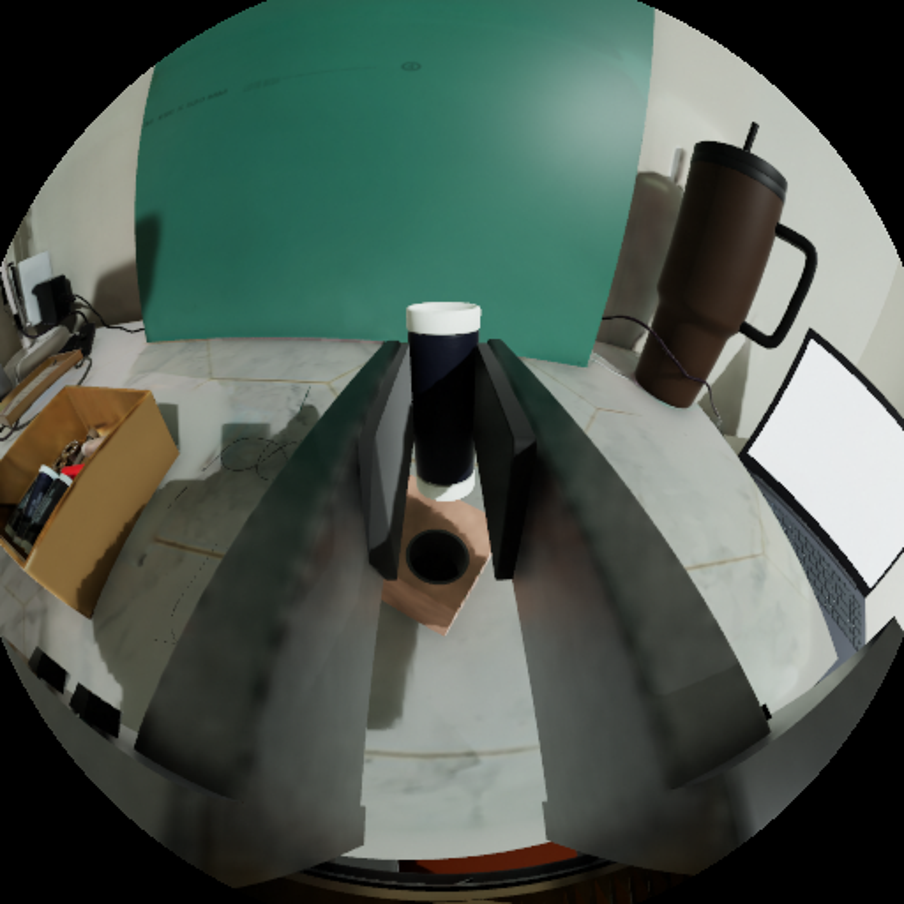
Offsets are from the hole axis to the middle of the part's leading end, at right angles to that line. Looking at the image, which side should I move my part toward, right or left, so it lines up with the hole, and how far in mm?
Right, 2.4 mm

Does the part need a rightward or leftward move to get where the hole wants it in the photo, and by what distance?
Rightward, 2.4 mm

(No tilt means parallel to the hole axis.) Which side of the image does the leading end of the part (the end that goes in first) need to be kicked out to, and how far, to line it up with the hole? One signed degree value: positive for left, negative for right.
9°

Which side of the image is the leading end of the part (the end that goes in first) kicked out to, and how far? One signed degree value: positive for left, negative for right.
-9°

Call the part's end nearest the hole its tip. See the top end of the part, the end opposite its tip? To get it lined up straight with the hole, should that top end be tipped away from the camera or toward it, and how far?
Toward the camera, 11 degrees.

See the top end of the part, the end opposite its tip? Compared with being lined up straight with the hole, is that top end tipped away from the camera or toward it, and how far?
Away from the camera, 11 degrees.

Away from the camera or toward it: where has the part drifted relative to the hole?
Away from it

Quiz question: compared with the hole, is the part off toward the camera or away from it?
Away from it
